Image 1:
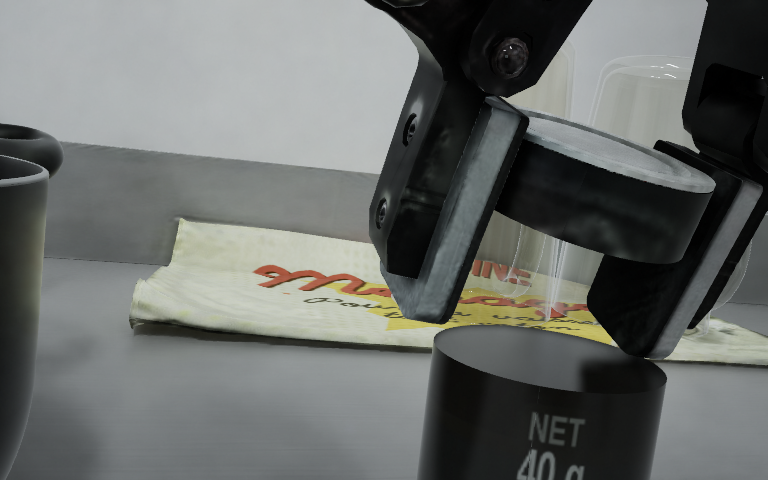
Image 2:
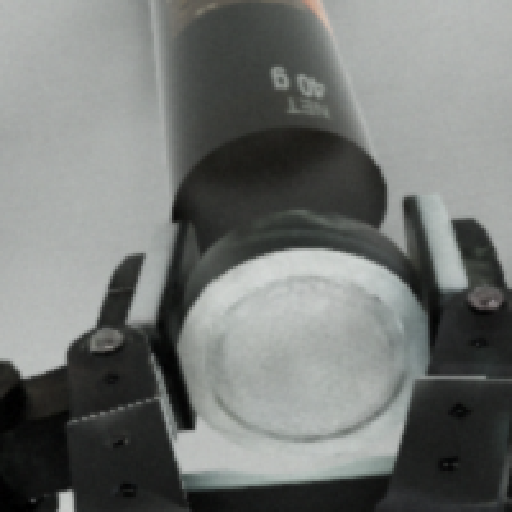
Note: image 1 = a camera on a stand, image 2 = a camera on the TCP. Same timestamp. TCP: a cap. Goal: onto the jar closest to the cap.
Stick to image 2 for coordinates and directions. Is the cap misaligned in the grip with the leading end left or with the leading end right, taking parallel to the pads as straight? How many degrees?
Left, 1°
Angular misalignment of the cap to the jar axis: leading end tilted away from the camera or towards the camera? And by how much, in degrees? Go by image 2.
Away, 15°
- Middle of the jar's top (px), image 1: (546, 354)
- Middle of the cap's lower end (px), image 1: (566, 210)
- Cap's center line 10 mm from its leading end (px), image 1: (587, 156)
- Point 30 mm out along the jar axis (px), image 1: (570, 185)
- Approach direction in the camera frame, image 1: [-0.11, 0.99, 0.12]
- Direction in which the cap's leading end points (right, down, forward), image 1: [-0.28, 0.90, 0.33]
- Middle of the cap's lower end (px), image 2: (303, 318)
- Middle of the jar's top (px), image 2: (280, 214)
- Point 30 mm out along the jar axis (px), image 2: (307, 337)
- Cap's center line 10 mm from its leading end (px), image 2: (305, 353)
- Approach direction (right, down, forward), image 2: [-0.13, -0.70, 0.70]
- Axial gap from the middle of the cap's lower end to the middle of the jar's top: 25.7 mm
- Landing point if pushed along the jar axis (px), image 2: (281, 214)
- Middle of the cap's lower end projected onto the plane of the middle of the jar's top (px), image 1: (545, 353)
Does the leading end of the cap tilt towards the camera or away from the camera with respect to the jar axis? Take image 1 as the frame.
Away
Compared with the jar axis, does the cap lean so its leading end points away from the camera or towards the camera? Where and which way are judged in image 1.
Away
